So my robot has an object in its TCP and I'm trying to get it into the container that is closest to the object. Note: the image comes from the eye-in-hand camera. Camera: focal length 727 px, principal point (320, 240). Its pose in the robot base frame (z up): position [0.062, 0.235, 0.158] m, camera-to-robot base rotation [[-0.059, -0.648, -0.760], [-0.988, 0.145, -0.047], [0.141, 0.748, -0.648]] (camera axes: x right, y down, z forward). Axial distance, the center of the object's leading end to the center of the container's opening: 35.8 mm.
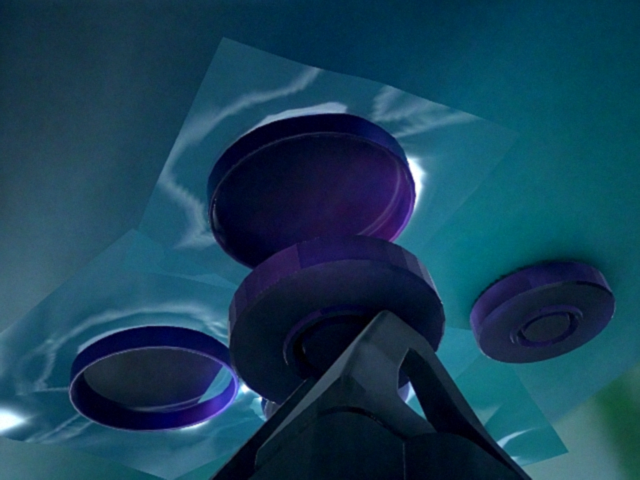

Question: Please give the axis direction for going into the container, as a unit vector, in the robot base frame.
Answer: [0.00, 0.00, -1.00]
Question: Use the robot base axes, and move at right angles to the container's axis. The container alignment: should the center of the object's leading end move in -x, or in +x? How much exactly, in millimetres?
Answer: 0.1 mm -x
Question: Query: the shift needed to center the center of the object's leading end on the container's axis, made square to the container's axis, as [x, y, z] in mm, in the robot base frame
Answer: [-0.1, 0.0, 0.0]
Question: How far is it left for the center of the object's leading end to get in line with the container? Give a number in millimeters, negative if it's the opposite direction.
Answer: 0.0
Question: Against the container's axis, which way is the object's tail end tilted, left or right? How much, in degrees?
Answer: 2° right
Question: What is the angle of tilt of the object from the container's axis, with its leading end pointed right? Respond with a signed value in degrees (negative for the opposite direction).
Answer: -2
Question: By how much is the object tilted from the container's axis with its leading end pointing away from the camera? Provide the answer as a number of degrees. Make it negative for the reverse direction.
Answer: 9
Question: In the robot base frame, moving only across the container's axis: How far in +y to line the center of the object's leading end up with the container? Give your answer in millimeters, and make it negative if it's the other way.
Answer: 0.0
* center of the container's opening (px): (313, 212)
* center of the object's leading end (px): (331, 310)
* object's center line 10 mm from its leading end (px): (338, 338)
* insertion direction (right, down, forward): [-0.14, -0.75, 0.65]
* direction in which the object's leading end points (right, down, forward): [-0.15, -0.64, 0.76]
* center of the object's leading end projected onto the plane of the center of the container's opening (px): (313, 212)
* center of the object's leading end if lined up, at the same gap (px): (331, 311)
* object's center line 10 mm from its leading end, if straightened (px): (337, 342)
